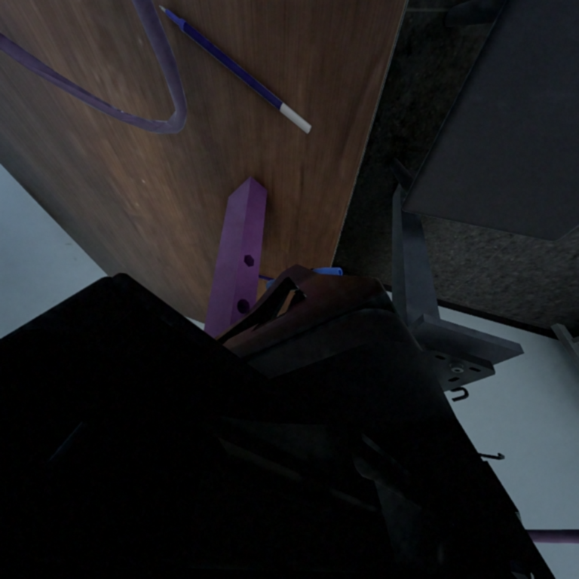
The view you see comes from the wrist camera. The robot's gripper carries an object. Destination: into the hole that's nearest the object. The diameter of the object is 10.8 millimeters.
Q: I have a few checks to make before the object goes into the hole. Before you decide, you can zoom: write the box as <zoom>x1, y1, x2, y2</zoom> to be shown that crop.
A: <zoom>210, 240, 310, 340</zoom>
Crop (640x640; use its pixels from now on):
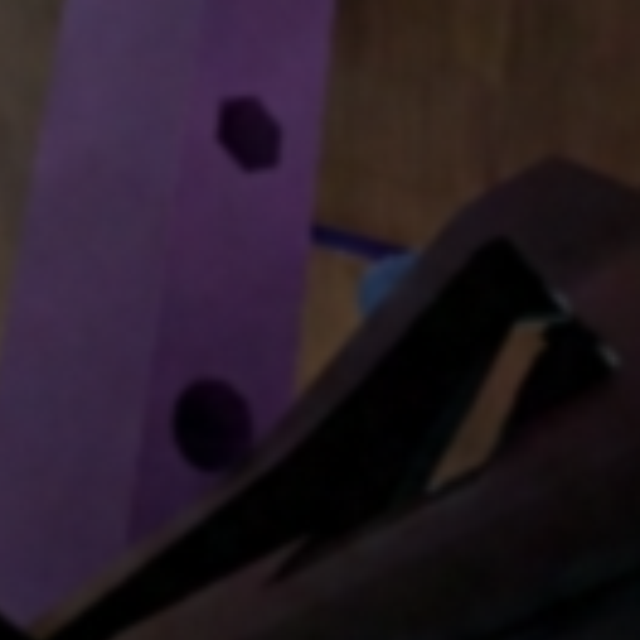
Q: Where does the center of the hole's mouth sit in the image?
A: (213, 425)
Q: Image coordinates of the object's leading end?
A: (389, 301)
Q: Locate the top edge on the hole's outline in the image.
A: (201, 378)
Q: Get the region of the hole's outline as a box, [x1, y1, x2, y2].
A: [171, 378, 253, 474]
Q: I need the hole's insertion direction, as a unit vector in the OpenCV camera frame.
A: [-0.75, 0.20, 0.64]
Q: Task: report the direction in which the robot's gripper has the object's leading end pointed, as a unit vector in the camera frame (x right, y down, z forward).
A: [-0.69, 0.12, 0.71]
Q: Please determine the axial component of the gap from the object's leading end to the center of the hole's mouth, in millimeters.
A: 30.4 mm
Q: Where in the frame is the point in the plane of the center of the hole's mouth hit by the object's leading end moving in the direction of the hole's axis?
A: (220, 352)
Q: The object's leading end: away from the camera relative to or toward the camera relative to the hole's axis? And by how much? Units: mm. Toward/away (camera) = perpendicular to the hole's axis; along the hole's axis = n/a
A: away, 3.8 mm
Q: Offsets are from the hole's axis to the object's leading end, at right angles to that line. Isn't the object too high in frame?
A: Yes
